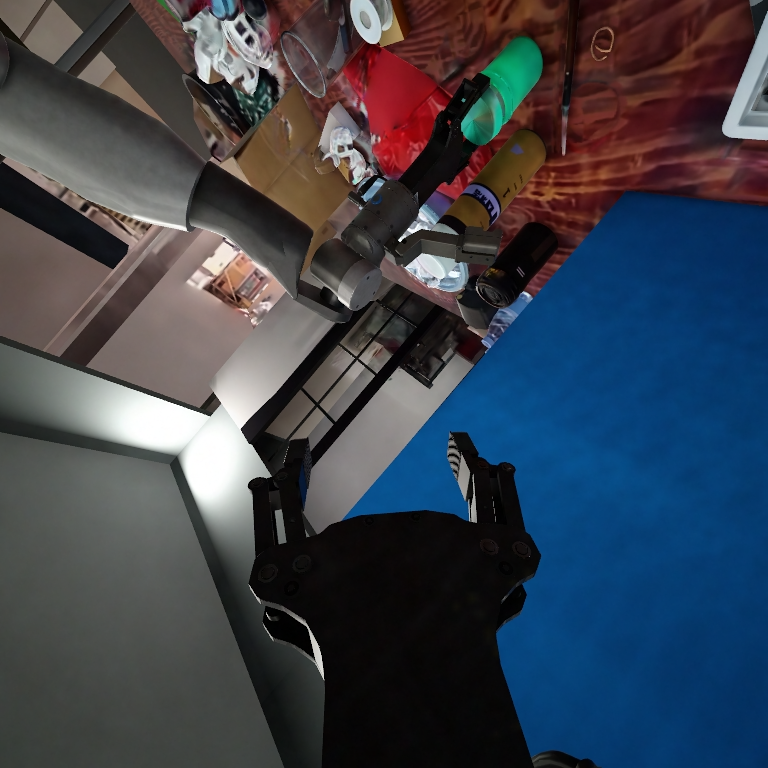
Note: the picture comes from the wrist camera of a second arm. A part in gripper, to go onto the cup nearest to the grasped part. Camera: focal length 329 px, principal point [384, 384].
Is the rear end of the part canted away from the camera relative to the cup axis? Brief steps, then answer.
If it were straight, the part would be seen about 51° from end-on
It's seen about 53° from end-on
Its rear end leans 53 - 51 = 2° away from the camera, so its leading end points toward the camera
Final answer: yes
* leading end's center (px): [481, 111]
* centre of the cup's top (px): [486, 105]
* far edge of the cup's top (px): [474, 119]
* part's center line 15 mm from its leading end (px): [473, 119]
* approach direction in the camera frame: [0.65, -0.76, 0.01]
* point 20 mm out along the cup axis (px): [476, 117]
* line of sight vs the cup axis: 50°
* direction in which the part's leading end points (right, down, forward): [0.71, -0.71, 0.00]
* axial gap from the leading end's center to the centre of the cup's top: 9.1 mm
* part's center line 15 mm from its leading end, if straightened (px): [474, 120]
